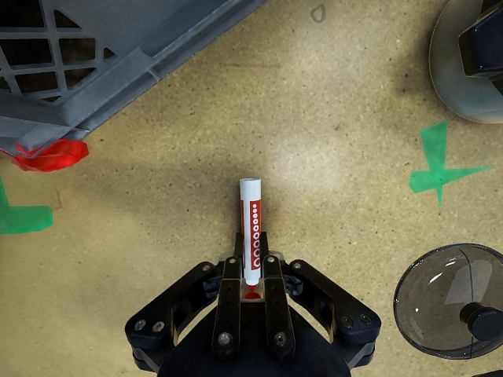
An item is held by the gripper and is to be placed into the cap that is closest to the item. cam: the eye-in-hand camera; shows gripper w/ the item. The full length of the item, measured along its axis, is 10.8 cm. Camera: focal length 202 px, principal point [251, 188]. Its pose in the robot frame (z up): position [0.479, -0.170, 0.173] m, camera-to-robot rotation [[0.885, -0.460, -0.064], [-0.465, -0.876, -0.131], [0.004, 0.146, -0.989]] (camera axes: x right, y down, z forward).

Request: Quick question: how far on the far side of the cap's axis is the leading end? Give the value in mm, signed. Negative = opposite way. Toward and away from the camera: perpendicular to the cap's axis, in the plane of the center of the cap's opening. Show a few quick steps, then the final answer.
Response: Leading end at [252, 290], cap at [252, 297]
Gap along the axis ≈ 6.1 mm
Pushed straight in, it lands at [252, 296]
Its miss has a component of 1.1 px to the far side
Scale that way ≈ 0.71 px/mm
Offset = 1.1 / 0.71 = 1.5 mm
So: +1.5
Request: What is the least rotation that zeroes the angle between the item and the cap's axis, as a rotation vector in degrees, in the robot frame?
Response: [0, 0, 0]
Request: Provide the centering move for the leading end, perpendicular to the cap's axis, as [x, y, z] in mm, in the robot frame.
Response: [0.0, 0.0, 1.6]
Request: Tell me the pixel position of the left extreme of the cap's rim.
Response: [245, 297]
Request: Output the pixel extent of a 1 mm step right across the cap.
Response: 1.0
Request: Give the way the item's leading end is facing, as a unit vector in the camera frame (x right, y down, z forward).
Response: [0.02, 0.99, 0.16]
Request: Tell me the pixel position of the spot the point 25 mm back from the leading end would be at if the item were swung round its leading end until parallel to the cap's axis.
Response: [251, 266]
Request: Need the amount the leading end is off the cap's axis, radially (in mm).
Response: 1.6 mm
